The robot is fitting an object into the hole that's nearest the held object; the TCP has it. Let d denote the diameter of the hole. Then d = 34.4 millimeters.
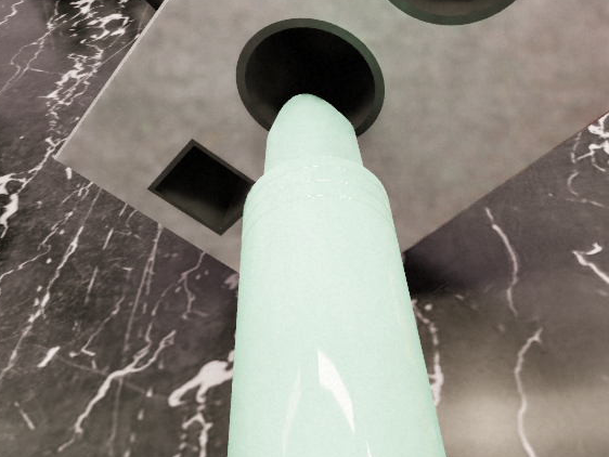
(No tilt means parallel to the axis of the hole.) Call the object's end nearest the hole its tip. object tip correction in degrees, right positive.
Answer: 12
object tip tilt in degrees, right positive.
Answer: -12
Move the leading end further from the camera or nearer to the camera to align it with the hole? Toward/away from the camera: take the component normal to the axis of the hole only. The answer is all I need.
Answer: Nearer
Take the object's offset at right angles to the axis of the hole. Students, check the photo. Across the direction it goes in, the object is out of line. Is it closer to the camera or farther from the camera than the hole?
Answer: Farther
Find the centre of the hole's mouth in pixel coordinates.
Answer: (309, 87)
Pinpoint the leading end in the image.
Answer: (309, 117)
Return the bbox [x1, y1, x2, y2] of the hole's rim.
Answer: [245, 27, 375, 140]
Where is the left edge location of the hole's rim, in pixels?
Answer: (246, 66)
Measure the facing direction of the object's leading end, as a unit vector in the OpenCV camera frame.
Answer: [-0.09, -0.63, 0.77]
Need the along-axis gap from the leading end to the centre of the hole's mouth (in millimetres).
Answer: 2
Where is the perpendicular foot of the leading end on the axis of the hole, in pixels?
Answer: (307, 92)
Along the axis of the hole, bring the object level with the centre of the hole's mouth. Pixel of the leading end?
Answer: (311, 112)
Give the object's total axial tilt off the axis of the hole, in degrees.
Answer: 13
